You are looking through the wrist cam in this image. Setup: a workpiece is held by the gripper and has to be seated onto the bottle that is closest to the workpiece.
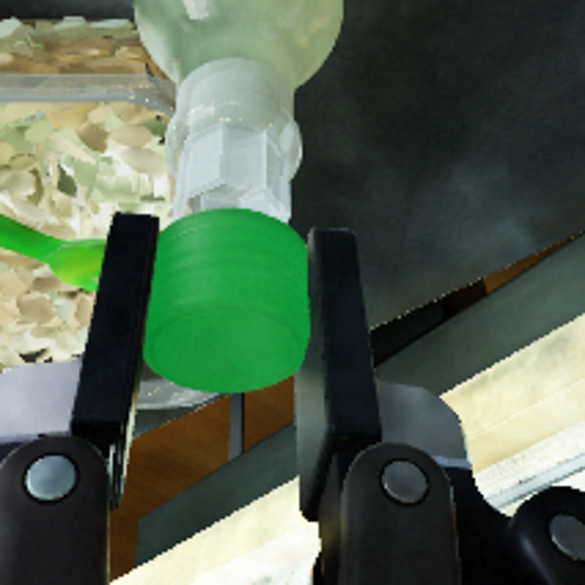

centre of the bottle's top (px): [230, 220]
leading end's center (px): [228, 254]
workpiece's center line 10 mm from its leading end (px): [227, 306]
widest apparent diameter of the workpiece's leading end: 158 px
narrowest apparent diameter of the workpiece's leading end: 100 px
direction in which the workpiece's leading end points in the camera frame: [-0.05, -0.67, 0.74]
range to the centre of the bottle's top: 14.1 cm
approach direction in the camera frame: [-0.04, -0.64, 0.77]
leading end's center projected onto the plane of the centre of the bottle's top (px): [230, 214]
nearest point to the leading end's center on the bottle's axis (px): [228, 260]
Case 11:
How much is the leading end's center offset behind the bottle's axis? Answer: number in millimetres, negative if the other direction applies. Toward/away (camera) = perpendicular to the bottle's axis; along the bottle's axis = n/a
-2
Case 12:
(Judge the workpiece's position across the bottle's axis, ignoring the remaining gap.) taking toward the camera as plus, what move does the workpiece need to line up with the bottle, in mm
-2 mm
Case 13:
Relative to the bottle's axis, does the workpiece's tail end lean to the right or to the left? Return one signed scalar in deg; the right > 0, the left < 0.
1
